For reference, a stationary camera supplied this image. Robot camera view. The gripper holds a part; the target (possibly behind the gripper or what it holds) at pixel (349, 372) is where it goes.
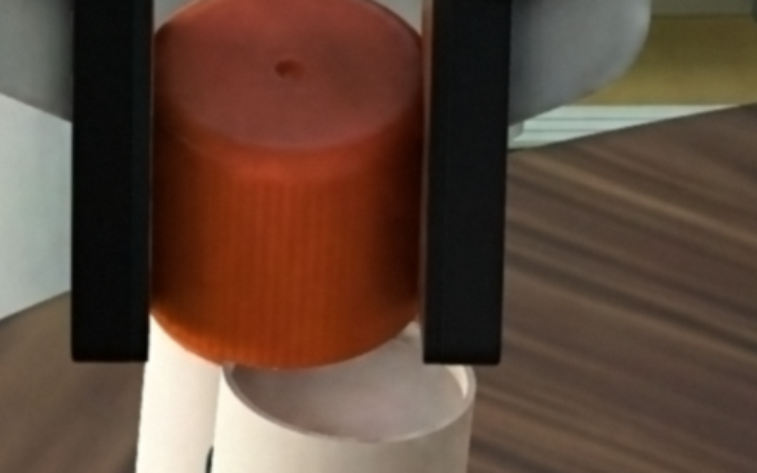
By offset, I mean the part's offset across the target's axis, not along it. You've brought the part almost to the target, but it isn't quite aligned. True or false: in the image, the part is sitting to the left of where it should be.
True
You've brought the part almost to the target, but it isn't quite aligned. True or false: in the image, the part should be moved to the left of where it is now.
False
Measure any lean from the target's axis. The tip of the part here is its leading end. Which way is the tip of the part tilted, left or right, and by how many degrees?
Right, 3 degrees
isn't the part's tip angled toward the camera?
no
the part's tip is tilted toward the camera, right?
no
